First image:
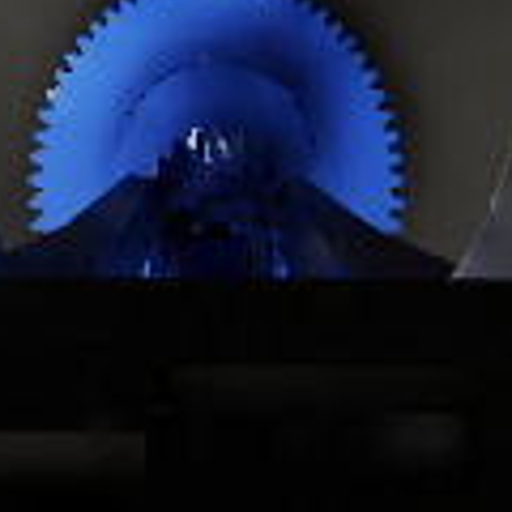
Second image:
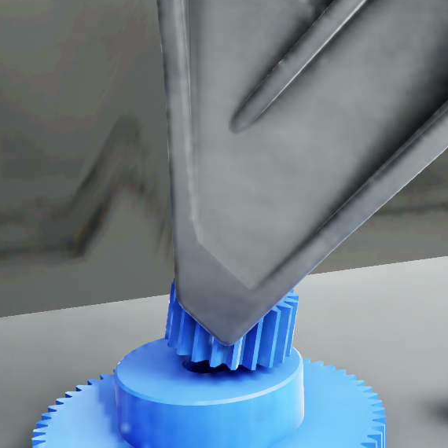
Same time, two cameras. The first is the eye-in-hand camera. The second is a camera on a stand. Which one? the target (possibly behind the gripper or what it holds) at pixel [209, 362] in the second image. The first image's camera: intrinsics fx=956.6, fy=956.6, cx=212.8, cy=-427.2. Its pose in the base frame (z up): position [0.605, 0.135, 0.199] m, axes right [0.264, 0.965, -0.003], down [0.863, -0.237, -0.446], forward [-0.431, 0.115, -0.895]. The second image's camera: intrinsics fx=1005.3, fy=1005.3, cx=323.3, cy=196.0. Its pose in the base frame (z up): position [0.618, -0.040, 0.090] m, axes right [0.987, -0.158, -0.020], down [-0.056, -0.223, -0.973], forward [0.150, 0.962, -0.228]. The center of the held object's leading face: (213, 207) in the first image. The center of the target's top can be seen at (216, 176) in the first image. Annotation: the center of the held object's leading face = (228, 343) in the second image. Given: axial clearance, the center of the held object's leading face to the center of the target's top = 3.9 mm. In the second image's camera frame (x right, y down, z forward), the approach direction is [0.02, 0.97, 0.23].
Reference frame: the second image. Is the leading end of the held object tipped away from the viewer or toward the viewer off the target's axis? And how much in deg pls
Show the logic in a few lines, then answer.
Leading end at (228, 343)
10 mm back along its center line: (235, 290)
If it were straight, that would be at (225, 289)
The difference has a component of 0.5 px toward the viewer
At about 1.8 px/mm, that's 0.5 / 1.8 = 0.3 mm
Its back end leans asin(0.3 / 10) = 2° that way, so its leading end points away from the viewer
Final answer: away, 2 deg

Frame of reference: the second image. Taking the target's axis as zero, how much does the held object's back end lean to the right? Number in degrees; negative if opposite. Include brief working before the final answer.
Leading end at (228, 343)
10 mm back along its center line: (235, 290)
If it were straight, that would be at (225, 289)
The difference has a component of 10.0 px to the right
At about 5.73 px/mm, that's 10.0 / 5.73 = 1.7 mm
Its back end leans asin(1.7 / 10) = 10° that way, so its leading end points to the left
Final answer: 10
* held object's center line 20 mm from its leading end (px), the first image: (215, 260)
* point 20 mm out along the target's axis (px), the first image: (216, 193)
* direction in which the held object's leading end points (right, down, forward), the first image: [-0.01, 0.28, 0.96]
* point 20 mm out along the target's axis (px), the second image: (204, 255)
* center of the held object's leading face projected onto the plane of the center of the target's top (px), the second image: (229, 363)
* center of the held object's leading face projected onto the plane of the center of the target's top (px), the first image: (213, 204)

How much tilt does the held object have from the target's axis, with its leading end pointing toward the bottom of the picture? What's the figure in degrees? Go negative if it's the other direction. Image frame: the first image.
-10
